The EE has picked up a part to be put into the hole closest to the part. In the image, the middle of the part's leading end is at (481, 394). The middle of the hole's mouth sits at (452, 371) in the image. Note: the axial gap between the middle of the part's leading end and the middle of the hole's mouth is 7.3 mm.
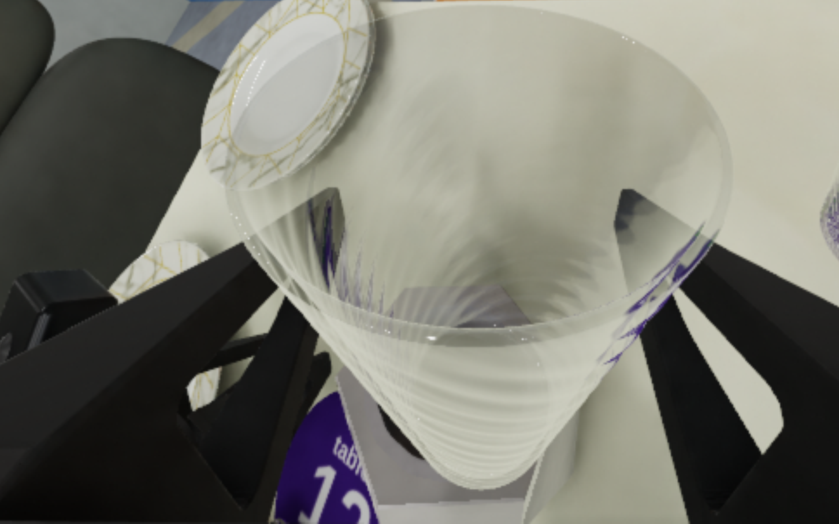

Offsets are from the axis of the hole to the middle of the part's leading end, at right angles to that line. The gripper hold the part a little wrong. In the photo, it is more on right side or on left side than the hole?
Right side

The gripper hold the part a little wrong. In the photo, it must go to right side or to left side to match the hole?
Left side

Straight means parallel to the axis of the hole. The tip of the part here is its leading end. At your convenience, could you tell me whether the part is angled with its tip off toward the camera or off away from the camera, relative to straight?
Away

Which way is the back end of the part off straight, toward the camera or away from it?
Toward the camera, by 9°.

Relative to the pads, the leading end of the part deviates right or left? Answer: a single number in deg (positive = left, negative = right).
0

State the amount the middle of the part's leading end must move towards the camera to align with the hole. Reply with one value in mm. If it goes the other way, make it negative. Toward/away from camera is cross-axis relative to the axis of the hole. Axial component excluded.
-13.2

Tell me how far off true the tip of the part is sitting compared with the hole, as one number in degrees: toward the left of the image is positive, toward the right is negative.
-2°
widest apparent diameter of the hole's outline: 161 px
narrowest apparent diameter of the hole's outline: 149 px
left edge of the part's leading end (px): (410, 396)
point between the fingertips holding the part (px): (479, 204)
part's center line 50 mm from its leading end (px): (480, 339)
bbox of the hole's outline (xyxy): [376, 304, 526, 464]
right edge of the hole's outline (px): (527, 370)
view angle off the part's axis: 17°
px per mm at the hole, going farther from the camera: 2.4
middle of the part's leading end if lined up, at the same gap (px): (452, 361)
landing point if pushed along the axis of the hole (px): (480, 404)
